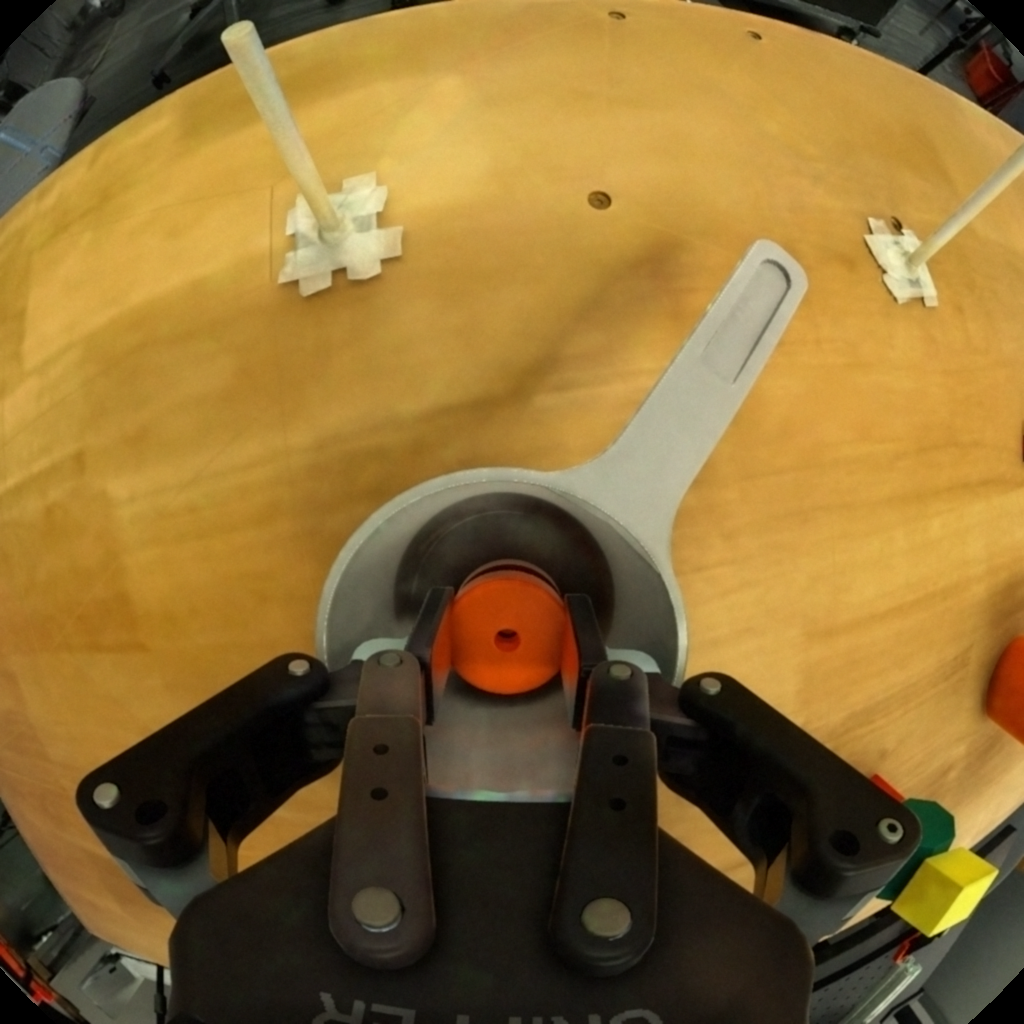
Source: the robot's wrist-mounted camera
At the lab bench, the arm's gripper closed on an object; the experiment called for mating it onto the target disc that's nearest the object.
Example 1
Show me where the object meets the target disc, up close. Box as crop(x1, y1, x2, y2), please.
crop(440, 530, 640, 730)
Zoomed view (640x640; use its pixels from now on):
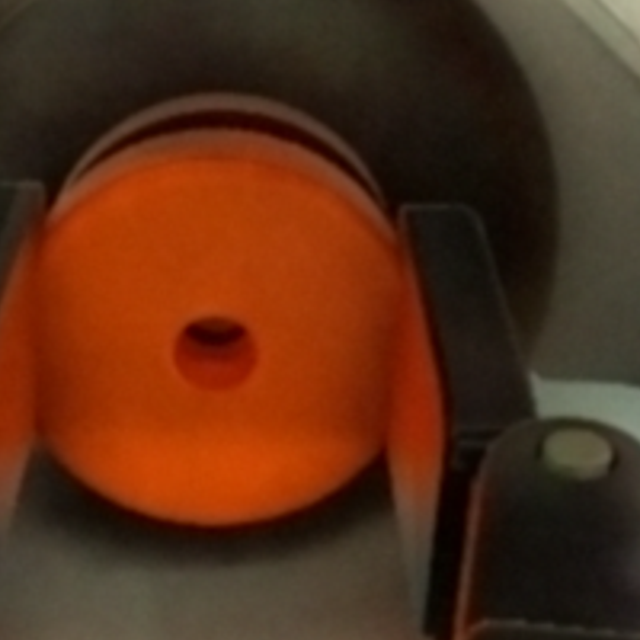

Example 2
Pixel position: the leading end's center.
(215, 310)

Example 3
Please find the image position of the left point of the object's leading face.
(21, 306)

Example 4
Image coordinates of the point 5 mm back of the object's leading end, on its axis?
(214, 331)

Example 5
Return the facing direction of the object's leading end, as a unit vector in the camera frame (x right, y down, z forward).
[0.00, -0.16, 0.99]

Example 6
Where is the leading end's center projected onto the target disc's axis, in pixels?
(219, 310)

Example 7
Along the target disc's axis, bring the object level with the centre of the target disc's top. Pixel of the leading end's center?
(215, 292)

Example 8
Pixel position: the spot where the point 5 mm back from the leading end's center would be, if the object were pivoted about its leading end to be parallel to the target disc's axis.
(215, 327)

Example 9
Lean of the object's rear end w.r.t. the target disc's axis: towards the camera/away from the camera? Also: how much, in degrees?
away, 5.0 deg

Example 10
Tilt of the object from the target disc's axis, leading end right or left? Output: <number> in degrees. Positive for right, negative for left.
0.3

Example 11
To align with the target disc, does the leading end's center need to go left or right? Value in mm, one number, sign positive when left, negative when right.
-0.4

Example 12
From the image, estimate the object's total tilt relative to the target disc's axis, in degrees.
5.0 deg

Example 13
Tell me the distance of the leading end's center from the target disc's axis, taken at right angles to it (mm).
0.4 mm
